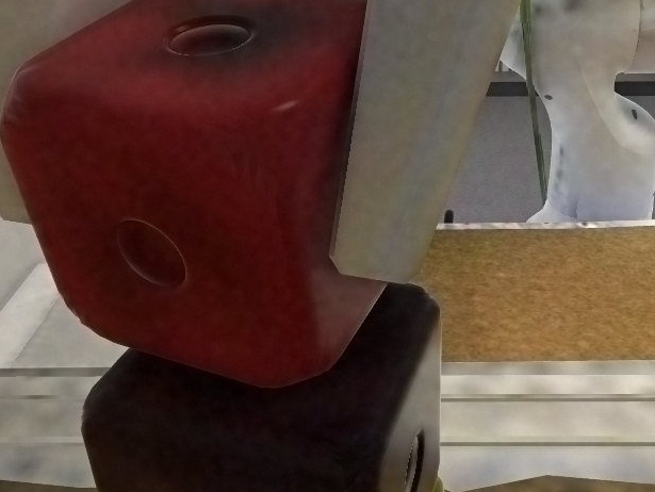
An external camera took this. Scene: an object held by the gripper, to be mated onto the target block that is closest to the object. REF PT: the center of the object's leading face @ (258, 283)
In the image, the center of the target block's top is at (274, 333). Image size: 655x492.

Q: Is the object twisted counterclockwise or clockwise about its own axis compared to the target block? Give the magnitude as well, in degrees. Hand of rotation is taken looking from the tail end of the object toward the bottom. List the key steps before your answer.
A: Across its bottom, its midline runs from (153, 256) to (375, 312)
Matched to the target block, that would run from (144, 266) to (381, 301)
So it's rolled about 8° clockwise
So: 8° clockwise

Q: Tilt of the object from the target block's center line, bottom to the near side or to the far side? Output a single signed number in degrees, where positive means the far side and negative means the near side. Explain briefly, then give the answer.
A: Bottom at (258, 283)
30 mm back along its center line: (214, 61)
If it were straight, that would be at (233, 49)
The difference has a component of 9.3 px to the near side
At about 2.85 px/mm, that's 9.3 / 2.85 = 3.3 mm
Its tail end leans asin(3.3 / 30) = 6° that way, so its bottom points to the far side
So: 6

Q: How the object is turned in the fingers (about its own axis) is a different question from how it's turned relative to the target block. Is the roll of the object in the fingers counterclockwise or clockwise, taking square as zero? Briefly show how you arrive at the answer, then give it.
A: Across its bottom, its midline runs from (153, 256) to (375, 312)
Square in the fingers, that would run from (145, 264) to (380, 303)
So it's rolled about 6° clockwise
So: Clockwise

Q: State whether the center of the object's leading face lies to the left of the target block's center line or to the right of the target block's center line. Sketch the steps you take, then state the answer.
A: Bottom at (258, 283), target block at (274, 333)
Gap along the axis ≈ 4.3 mm
Pushed straight on, it lands at (261, 311)
Its miss has a component of 11.3 px left
Scale that way ≈ 8.08 px/mm
Offset = 11.3 / 8.08 = 1.4 mm
So: Left

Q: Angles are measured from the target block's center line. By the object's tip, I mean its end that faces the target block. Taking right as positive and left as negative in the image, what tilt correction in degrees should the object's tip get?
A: -4°

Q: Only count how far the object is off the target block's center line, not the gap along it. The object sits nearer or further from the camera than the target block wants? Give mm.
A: Further, 5.1 mm.

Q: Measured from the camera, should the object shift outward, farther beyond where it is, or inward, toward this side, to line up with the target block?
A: Inward
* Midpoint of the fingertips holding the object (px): (206, 252)
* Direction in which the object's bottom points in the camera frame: [0.05, 0.81, 0.59]
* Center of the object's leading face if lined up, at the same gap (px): (272, 304)
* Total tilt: 7°
